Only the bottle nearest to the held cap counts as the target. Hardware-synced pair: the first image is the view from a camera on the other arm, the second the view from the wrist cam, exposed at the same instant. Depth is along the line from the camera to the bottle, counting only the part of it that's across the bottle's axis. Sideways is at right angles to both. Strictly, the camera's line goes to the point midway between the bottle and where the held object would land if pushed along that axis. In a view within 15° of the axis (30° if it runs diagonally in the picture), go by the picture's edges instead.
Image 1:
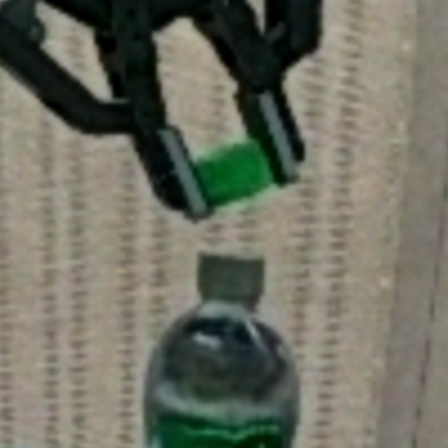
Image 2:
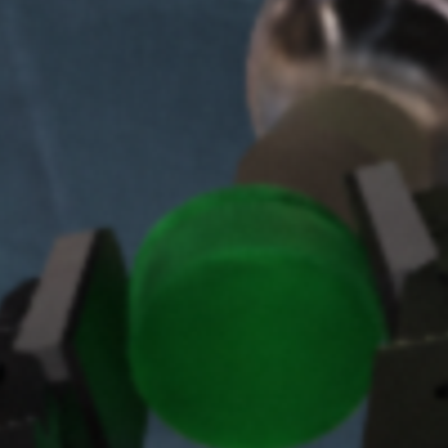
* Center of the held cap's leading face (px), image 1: (237, 195)
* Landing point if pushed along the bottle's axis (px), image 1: (233, 253)
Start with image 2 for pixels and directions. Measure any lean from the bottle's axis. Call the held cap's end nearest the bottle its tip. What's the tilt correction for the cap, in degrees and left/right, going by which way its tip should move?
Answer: 20.2° right
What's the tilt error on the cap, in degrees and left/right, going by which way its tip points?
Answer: 20.2° left
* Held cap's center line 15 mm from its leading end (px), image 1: (221, 159)
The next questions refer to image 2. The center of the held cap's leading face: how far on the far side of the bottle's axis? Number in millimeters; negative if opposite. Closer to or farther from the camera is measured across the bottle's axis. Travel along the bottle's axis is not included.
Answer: 0
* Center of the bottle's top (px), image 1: (232, 253)
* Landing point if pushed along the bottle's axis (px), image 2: (313, 206)
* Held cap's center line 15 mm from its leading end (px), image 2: (255, 349)
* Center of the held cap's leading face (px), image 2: (249, 287)
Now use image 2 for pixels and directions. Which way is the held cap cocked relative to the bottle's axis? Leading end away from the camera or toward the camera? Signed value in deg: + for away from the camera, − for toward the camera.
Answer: 17.2
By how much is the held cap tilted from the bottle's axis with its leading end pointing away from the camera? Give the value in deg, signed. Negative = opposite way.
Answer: 17.2
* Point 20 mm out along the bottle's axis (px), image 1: (235, 202)
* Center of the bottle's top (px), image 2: (316, 206)
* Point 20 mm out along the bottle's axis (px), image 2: (262, 276)
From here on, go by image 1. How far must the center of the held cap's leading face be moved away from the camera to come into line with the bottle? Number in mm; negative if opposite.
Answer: 0
